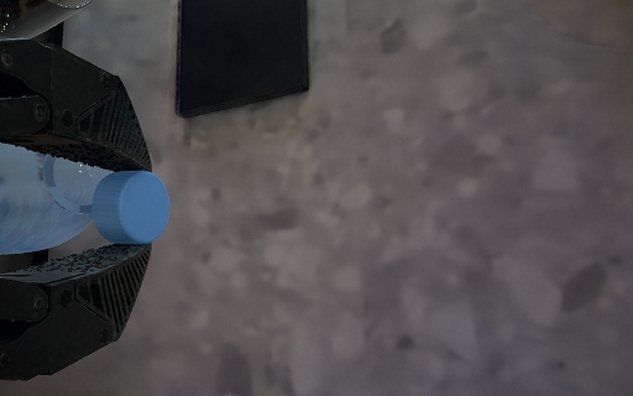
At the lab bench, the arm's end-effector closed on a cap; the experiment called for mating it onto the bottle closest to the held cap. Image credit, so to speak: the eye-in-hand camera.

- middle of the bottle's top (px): (98, 172)
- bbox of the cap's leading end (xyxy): [91, 171, 145, 243]
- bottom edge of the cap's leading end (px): (125, 242)
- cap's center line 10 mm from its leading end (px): (139, 207)
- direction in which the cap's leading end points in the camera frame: [-0.94, 0.02, 0.34]
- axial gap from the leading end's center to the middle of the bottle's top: 5.3 mm
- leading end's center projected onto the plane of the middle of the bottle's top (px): (111, 208)
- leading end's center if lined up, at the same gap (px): (107, 170)
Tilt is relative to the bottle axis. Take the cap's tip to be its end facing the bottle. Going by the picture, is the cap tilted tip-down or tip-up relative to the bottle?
tip-up
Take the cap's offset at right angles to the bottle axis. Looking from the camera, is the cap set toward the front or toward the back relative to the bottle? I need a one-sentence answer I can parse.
It is set toward the back.
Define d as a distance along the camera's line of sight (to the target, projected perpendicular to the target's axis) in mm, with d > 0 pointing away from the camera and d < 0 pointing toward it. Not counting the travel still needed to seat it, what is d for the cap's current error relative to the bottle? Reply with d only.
3.0
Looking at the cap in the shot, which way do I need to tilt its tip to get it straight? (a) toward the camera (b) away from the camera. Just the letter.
b
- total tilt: 7 degrees
